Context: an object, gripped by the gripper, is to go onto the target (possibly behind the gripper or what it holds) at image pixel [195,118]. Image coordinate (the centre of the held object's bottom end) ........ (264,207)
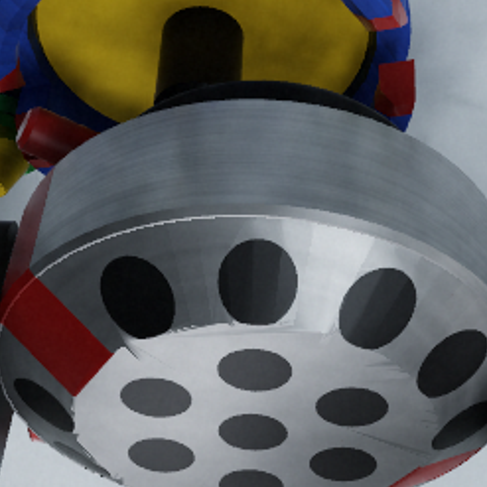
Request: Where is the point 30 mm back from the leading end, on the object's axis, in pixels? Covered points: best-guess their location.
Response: (254,394)

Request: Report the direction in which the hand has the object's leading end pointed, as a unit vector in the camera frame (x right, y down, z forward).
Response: [0.05, -0.71, 0.71]

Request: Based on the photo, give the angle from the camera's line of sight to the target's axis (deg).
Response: 49°

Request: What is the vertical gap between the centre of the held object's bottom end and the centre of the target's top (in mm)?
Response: 8.3 mm

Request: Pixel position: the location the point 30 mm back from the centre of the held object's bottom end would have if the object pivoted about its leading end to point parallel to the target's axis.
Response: (259,407)

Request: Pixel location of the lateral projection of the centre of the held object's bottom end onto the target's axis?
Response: (192,164)

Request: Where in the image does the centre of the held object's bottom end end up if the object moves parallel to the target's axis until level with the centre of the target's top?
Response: (265,161)

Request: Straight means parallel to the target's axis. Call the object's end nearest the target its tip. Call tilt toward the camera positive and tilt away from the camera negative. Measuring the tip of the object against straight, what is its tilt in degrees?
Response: -6°

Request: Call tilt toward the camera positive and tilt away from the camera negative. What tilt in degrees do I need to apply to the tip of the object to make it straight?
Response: +6°

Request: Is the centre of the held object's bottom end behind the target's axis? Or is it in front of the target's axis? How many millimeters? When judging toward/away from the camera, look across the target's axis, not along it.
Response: behind, 8.6 mm

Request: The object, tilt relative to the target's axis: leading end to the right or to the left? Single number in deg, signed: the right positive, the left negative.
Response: 1

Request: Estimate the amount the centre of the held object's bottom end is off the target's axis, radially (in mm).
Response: 13.2 mm
